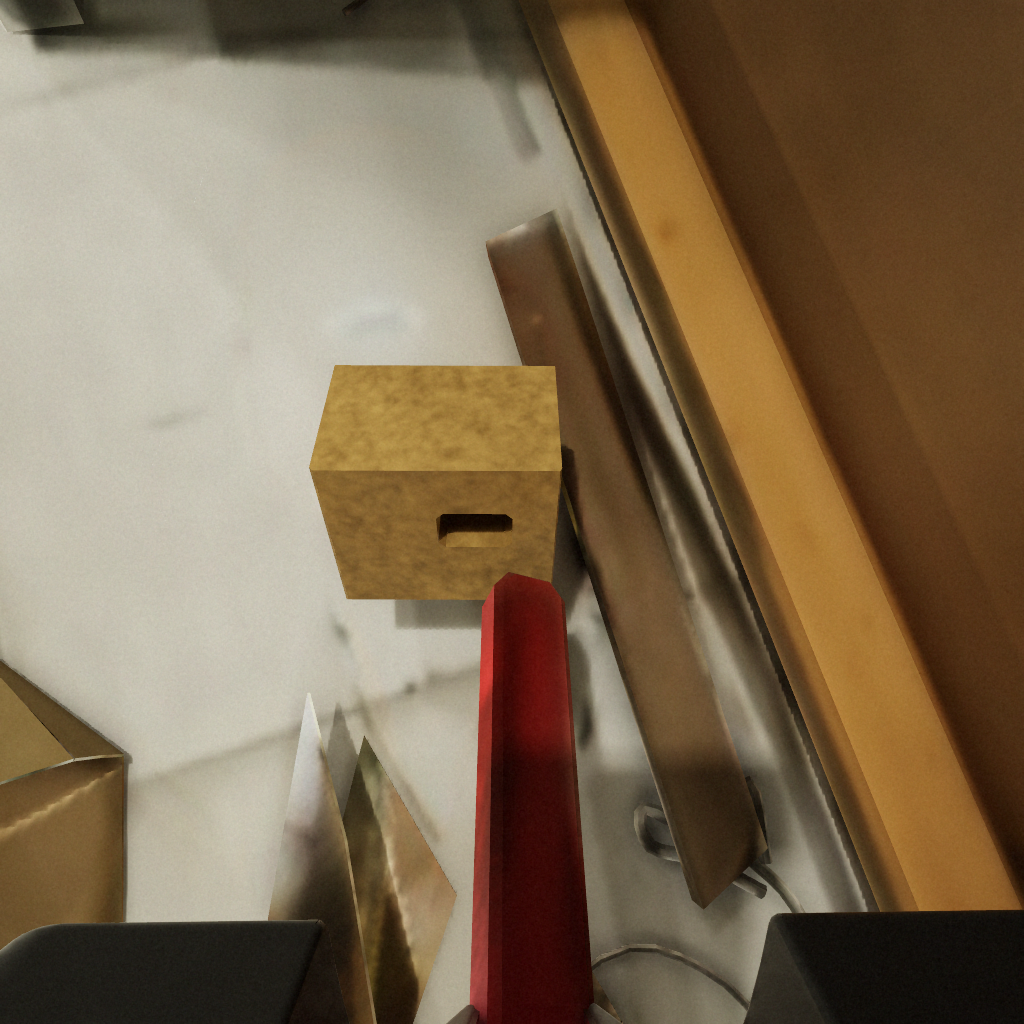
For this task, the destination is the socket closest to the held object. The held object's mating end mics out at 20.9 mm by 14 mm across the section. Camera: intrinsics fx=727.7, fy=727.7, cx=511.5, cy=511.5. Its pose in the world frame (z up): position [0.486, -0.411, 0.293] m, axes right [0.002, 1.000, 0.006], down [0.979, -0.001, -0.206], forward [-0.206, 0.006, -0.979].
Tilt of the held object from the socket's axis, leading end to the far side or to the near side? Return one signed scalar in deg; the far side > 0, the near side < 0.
+5
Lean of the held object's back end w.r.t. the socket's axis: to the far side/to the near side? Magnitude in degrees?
5° to the near side
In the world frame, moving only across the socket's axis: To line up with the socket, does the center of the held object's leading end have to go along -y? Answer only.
Yes
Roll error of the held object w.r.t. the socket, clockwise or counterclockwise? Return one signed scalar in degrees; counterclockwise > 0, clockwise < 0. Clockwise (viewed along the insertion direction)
-20
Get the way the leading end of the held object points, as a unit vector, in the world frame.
[-0.82, 0.01, -0.57]
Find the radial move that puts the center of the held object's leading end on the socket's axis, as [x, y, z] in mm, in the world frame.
[-2.8, -13.9, 5.1]
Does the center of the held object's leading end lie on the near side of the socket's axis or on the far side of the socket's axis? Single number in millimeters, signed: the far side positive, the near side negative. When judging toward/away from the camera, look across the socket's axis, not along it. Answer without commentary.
+5.6
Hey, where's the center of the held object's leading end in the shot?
(523, 587)
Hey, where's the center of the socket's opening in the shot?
(474, 530)
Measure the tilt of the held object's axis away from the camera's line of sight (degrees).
49
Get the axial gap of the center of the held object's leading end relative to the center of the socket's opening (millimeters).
16.1
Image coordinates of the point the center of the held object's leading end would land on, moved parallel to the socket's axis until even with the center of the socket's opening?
(522, 543)
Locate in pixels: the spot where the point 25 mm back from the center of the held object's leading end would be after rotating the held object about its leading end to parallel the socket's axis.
(524, 666)
